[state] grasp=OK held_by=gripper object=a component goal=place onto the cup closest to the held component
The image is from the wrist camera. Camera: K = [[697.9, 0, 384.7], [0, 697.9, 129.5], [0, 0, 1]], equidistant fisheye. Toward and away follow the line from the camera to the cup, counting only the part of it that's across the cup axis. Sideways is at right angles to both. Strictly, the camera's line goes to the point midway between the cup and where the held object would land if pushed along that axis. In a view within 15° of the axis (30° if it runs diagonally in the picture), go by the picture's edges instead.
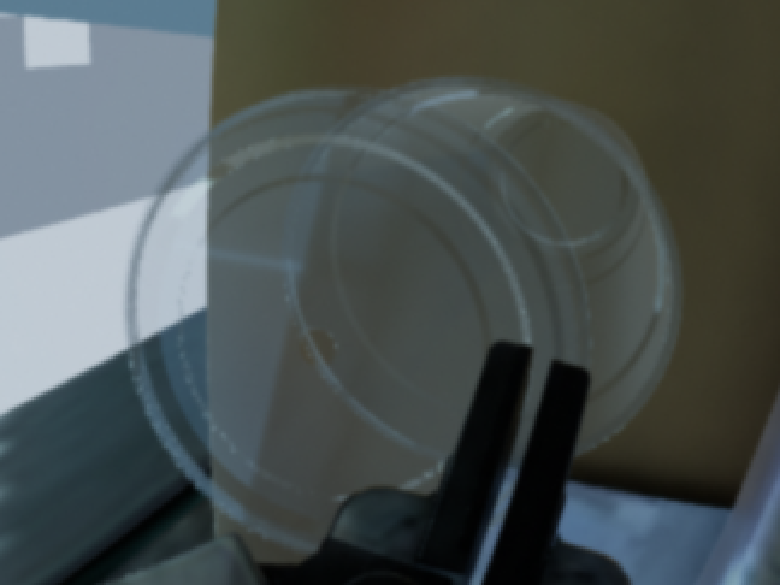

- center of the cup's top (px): (463, 292)
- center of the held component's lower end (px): (334, 338)
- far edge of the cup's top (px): (340, 399)
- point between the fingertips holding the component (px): (538, 387)
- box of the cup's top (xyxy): [281, 76, 683, 471]
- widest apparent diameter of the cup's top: 419 px
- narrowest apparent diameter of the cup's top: 375 px
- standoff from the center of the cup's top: 25.5 mm
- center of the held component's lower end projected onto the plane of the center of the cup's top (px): (390, 292)
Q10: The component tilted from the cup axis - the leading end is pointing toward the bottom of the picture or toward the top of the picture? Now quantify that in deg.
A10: down, 2.9°
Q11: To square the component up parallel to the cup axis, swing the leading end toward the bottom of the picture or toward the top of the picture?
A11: up
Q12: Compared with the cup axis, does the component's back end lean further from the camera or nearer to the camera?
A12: nearer
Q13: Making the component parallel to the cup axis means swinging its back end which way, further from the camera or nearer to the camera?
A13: further
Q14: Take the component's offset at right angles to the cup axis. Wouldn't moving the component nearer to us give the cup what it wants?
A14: Yes
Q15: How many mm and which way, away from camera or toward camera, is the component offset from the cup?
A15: 13.2 mm away from the camera.
